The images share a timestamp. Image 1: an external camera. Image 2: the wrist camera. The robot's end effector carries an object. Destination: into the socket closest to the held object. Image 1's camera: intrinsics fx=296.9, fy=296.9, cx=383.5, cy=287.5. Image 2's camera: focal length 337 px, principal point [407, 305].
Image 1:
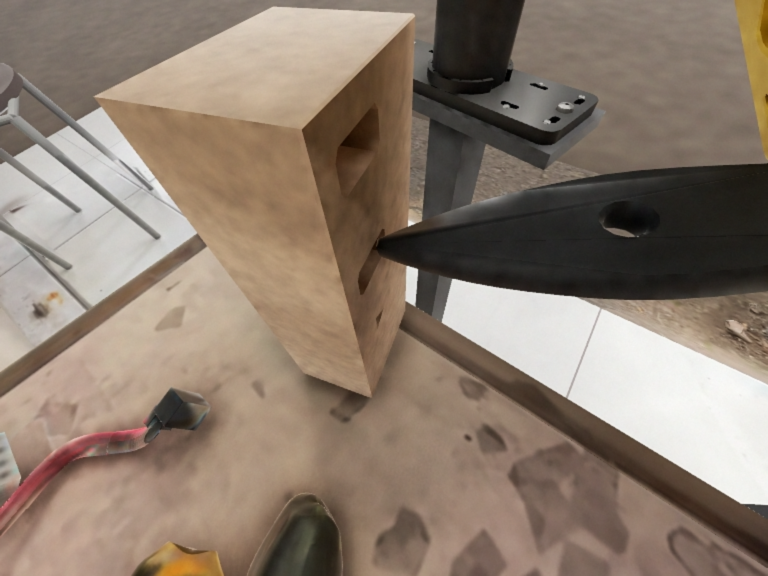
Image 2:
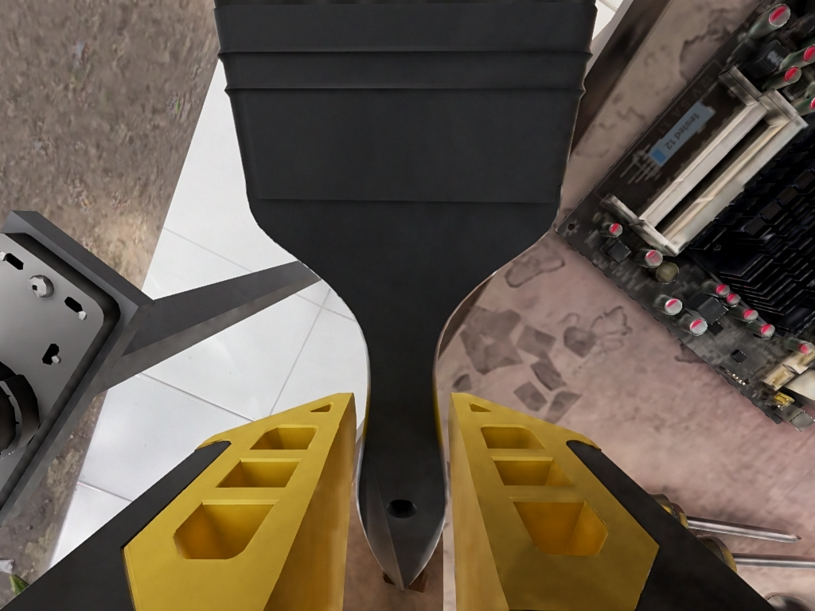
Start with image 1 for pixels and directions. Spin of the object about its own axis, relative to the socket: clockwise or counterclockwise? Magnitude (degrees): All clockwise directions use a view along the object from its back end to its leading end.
4 deg counterclockwise
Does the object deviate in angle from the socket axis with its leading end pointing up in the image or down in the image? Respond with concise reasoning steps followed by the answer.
Leading end at [378, 247]
50 mm back along its center line: [607, 233]
If it were straight, that would be at [592, 299]
The difference has a component of 67.6 px up in the image
At about 4.79 px/mm, that's 67.6 / 4.79 = 14.1 mm
Its back end leans asin(14.1 / 50) = 16° that way, so its leading end points down in the image
Final answer: down
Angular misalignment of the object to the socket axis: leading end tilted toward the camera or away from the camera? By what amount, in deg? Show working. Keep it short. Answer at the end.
If it were straight, the object would be seen about 74° from end-on
It's seen about 72° from end-on
Its back end leans 74 - 72 = 2° toward the camera, so its leading end points away from the camera
Final answer: 2 deg away
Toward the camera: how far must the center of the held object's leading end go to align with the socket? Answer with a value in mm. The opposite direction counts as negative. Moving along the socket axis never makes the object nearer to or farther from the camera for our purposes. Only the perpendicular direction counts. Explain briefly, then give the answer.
Image 1: leading end at [378, 247], socket at [372, 261]
Image 2: leading end at [402, 583], socket at [405, 575]
Let g be the gap along the axis, d the offset away from image 1's camera, and s the offset downward in image 1
s ≈ -3.8 mm
In image 1 it looks 0.6 mm out along the axis: 0.96 g + 0.29 d + 0.01 s = 0.6
In image 2 it looks -0.4 mm across the axis (right is positive): -0.76 d + 0.65 s = -0.4
Solving: g = 1.5 mm, d = -2.7 mm
Final answer: -2.7
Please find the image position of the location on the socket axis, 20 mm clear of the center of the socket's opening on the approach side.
[446, 280]
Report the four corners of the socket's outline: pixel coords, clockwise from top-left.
[384, 224], [385, 248], [361, 298], [356, 277]
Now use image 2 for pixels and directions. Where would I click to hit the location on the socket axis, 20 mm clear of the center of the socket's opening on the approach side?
[416, 538]
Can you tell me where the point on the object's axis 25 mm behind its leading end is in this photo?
[402, 546]
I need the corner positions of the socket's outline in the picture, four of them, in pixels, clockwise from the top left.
[385, 558], [428, 570], [427, 594], [381, 581]
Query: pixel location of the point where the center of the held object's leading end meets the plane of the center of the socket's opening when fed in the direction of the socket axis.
[401, 586]
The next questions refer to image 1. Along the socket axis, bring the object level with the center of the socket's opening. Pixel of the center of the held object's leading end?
[373, 246]
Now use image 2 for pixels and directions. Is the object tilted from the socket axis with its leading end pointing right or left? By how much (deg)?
9 deg right
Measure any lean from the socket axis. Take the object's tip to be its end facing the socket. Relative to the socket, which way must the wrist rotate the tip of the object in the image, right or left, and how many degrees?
Left, 9 degrees
